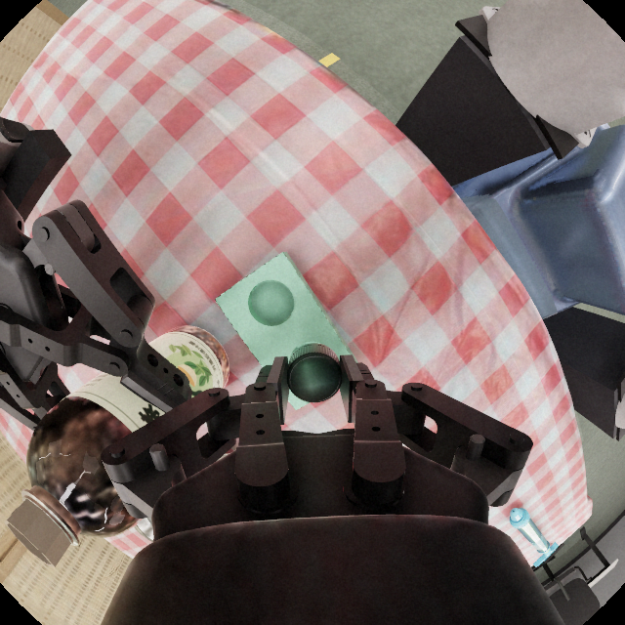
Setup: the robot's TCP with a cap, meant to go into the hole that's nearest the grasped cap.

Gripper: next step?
Move the cap 1.5 mm to the left and 9.4 mm away from the viewer. Then slide it straight in.
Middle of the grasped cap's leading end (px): (314, 367)
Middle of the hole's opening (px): (311, 362)
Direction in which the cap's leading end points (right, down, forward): [-0.01, -0.19, 0.98]
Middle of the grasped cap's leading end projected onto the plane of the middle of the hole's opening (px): (313, 349)
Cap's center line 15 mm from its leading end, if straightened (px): (314, 378)
